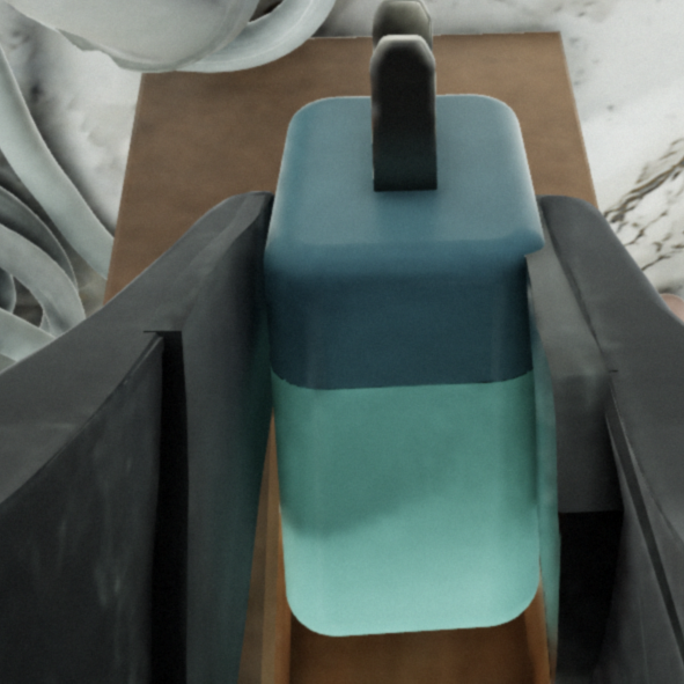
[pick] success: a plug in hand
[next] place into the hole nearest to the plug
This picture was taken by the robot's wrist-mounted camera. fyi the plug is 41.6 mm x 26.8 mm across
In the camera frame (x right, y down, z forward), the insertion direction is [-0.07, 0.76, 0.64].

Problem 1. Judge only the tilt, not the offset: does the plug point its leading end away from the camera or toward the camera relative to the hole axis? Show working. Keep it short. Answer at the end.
If it were straight, the plug would be seen about 32° from end-on
It's seen about 50° from end-on
Its rear end leans 50 - 32 = 18° away from the camera, so its leading end points toward the camera
So: Toward
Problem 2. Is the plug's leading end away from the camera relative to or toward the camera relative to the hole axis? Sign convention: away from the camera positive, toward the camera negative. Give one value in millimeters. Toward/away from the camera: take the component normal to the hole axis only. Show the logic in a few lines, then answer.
Leading end at [412, 513], hole at [408, 540]
Gap along the axis ≈ 12.1 mm
Pushed straight in, it lands at [413, 567]
Its miss has a component of 28.2 px toward the camera
Scale that way ≈ 7.31 px/mm
Offset = 28.2 / 7.31 = 3.9 mm
So: -3.9
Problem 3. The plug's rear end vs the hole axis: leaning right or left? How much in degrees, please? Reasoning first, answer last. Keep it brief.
Leading end at [412, 513]
50 mm back along its center line: [403, 124]
If it were straight, that would be at [410, 216]
The difference has a component of 6.3 px left
At about 10.22 px/mm, that's 6.3 / 10.22 = 0.6 mm
Its rear end leans asin(0.6 / 50) = 1° that way, so its leading end points right
So: Left, 1°
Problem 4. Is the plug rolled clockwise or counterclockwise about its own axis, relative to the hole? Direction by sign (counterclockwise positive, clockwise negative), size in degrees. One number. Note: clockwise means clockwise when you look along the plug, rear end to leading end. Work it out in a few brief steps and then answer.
Across its leading end, its midline runs from [304, 519] to [519, 507]
Matched to the hole, that would run from [304, 522] to [519, 505]
So it's rolled about 2° clockwise
So: -2
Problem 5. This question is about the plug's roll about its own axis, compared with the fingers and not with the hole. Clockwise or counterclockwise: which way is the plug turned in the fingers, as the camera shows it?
counterclockwise
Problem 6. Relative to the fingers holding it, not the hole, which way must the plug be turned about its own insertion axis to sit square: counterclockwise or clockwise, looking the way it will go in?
Clockwise
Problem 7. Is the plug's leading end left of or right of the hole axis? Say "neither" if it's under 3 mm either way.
neither
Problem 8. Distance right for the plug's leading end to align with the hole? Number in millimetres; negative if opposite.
-0.6
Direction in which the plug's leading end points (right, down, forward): [-0.02, 0.93, 0.37]
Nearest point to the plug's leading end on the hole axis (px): [407, 485]
